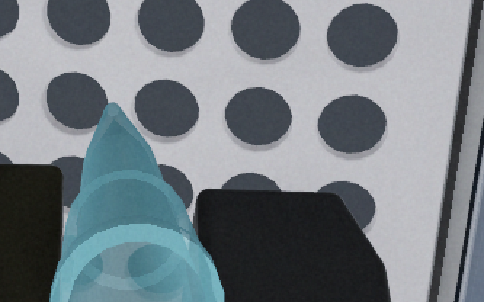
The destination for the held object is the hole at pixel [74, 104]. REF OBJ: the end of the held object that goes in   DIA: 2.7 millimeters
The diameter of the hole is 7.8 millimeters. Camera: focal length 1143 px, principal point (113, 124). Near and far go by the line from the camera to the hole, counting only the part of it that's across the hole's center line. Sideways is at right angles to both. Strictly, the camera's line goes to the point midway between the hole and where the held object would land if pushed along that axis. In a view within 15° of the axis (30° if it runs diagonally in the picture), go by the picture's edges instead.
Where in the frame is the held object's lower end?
(112, 108)
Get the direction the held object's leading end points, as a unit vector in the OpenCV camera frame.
[-0.02, -0.16, 0.99]
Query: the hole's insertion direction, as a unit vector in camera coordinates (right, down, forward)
[0.16, -0.35, 0.92]
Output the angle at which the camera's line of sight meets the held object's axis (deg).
9°
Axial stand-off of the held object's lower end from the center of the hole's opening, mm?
3 mm
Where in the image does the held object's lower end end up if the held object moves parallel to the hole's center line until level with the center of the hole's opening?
(116, 100)
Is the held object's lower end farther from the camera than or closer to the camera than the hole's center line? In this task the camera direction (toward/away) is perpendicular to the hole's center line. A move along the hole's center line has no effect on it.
Closer
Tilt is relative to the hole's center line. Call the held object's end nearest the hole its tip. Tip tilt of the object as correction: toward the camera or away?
As correction, the tip should be tilted 15° toward the camera.
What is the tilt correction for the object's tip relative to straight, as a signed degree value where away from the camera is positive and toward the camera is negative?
-15°
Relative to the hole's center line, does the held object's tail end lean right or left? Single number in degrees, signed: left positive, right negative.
-4
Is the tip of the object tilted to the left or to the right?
The tip is tilted to the left.
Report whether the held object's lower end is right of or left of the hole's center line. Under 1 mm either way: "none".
Right
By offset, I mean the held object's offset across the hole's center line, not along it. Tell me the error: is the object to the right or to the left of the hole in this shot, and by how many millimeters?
To the right, 4 millimeters
